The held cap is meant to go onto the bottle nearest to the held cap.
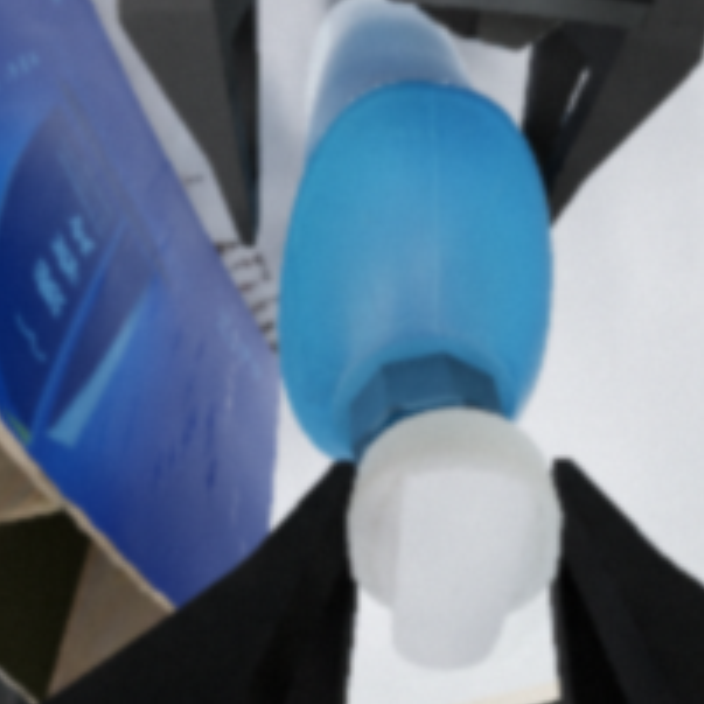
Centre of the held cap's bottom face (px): (453, 494)
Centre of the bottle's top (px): (433, 456)
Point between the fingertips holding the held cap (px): (453, 489)
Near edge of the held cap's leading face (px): (440, 407)
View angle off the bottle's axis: 46 degrees
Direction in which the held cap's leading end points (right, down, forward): [0.04, -0.31, 0.95]
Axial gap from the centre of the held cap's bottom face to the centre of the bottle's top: 5 mm
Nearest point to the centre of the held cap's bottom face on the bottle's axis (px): (437, 479)
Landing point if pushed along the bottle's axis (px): (449, 472)
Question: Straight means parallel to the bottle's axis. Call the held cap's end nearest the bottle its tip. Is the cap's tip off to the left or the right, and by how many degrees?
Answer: The right, 6°
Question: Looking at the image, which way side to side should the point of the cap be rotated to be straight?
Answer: Left
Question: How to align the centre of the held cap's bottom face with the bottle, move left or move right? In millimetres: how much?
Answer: Left, 2 mm
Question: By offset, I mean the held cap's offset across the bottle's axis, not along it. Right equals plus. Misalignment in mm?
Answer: 2 mm
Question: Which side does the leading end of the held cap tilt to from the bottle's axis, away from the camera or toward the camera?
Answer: Away
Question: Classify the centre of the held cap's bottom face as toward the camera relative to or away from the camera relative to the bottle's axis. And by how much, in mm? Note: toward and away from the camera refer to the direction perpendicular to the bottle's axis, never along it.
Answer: Away, 4 mm
